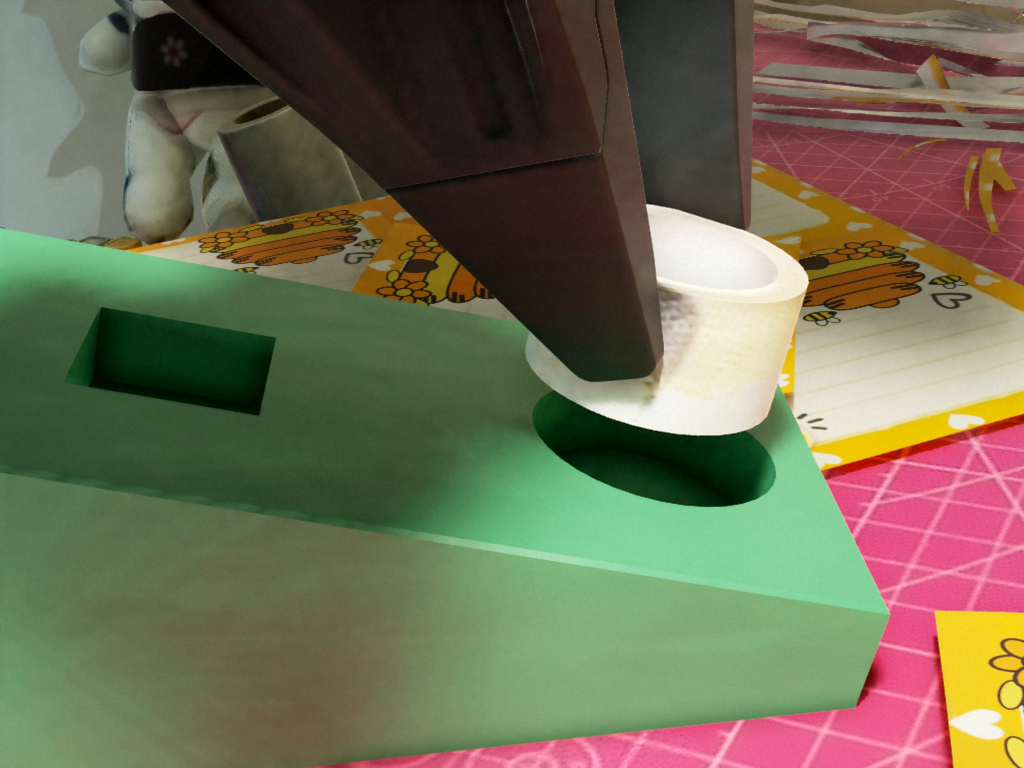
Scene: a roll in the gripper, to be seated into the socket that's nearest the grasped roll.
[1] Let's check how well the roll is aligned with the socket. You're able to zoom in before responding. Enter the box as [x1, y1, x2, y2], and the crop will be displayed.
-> [380, 50, 970, 640]
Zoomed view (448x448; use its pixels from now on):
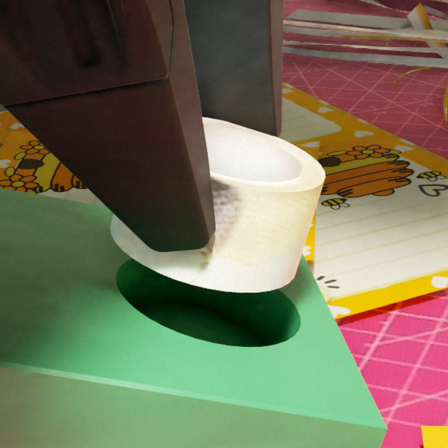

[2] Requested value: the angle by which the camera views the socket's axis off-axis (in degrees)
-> 65°

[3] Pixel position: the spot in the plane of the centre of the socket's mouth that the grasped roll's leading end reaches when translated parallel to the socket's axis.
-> [190, 292]

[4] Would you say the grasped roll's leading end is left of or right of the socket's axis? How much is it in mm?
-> left, 3.4 mm

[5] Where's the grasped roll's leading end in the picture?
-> [203, 246]

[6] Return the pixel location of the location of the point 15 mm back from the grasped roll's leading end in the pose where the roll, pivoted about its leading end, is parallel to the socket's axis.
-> [224, 170]

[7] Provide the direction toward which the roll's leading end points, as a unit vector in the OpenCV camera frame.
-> [-0.20, 0.89, 0.41]

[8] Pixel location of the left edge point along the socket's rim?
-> [117, 270]

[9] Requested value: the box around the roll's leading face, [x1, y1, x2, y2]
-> [110, 206, 295, 292]

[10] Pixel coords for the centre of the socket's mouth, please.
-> [208, 296]

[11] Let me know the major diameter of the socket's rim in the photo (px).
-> 191 px

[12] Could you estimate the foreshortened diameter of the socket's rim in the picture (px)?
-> 80 px
